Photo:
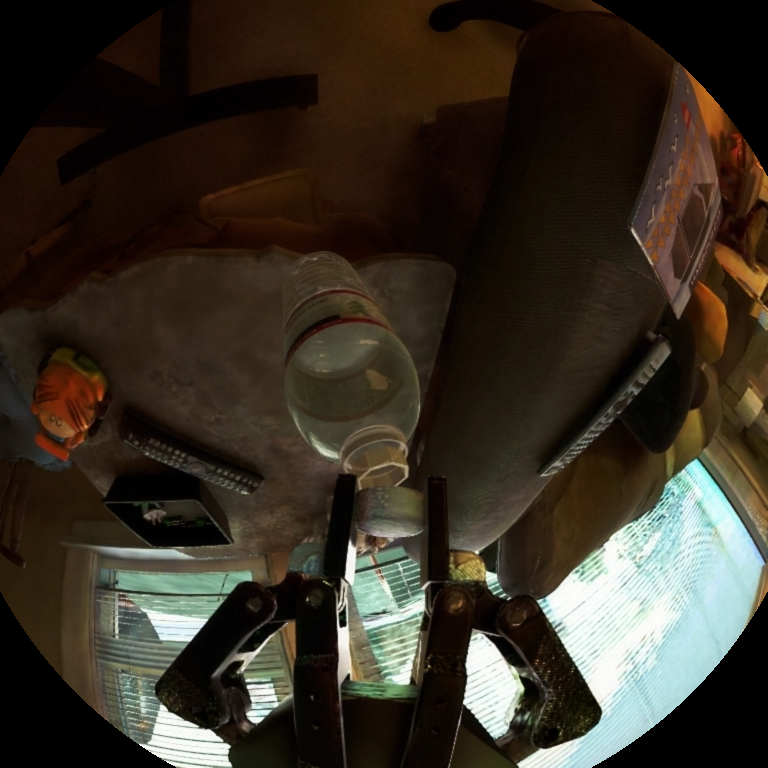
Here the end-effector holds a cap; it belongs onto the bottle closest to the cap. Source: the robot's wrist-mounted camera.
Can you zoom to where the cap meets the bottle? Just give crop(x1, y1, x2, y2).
crop(340, 420, 450, 530)
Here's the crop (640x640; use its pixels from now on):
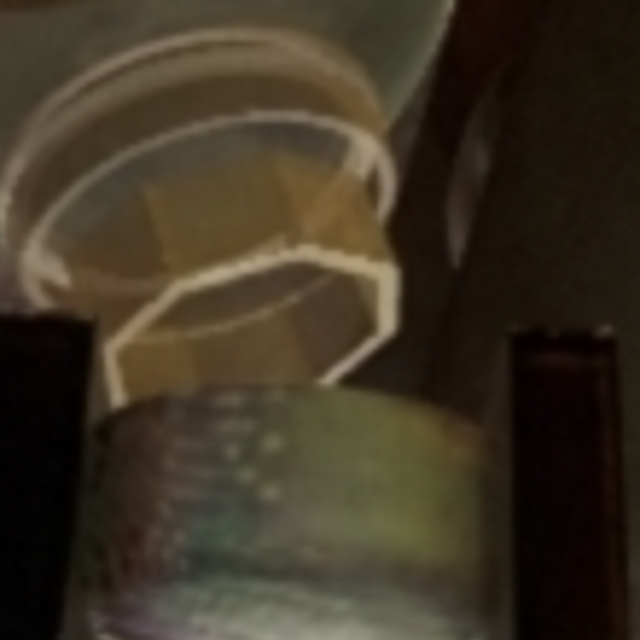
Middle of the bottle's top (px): (250, 344)
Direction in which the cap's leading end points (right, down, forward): [0.05, -0.71, 0.70]
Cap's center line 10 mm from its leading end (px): (285, 620)
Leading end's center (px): (292, 469)
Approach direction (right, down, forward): [-0.29, -0.64, 0.71]
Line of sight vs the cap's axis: 68°
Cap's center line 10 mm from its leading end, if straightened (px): (343, 610)
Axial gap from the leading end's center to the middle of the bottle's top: 9.0 mm
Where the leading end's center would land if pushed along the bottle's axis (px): (250, 351)

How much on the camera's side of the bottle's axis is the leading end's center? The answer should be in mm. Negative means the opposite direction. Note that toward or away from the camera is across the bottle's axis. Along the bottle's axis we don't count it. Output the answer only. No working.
-0.9

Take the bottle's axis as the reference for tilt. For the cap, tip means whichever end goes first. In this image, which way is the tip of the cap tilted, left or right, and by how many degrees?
Right, 20 degrees

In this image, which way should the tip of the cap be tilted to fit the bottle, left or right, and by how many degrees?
Left, 20 degrees
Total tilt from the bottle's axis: 20°
